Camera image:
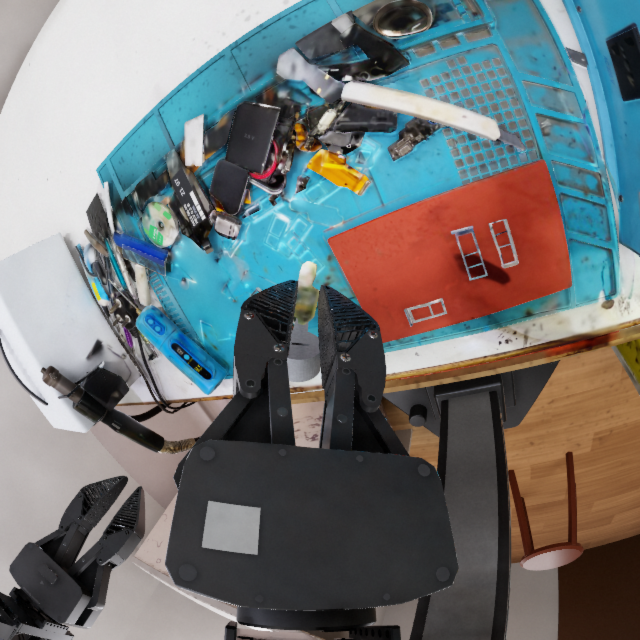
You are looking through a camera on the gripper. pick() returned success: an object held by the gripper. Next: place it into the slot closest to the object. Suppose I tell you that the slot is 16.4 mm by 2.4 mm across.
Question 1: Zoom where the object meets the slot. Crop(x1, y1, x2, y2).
crop(230, 240, 360, 370)
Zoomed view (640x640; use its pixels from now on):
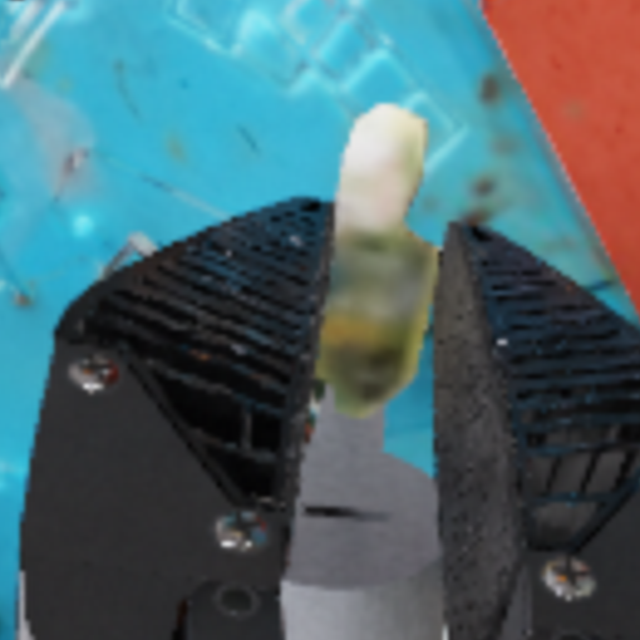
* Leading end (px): (356, 417)
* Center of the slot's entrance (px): (334, 512)
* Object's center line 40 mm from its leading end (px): (376, 142)
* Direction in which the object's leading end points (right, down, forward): [-0.09, 0.86, 0.50]
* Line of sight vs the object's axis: 59.1°
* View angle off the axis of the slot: 53.0°
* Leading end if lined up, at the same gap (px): (340, 403)
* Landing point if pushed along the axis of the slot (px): (350, 527)

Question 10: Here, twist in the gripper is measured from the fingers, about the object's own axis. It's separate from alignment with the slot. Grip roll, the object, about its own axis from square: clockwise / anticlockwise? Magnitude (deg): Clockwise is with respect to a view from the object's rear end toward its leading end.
Anticlockwise, 1.0°

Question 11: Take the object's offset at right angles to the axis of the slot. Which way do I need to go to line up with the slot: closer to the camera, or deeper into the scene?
Deeper into the scene.

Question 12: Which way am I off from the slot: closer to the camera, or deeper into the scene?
Closer to the camera.

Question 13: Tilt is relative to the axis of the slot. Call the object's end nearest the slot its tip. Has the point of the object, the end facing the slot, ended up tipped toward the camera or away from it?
Toward the camera

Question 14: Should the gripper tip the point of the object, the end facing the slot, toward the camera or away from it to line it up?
Away from it
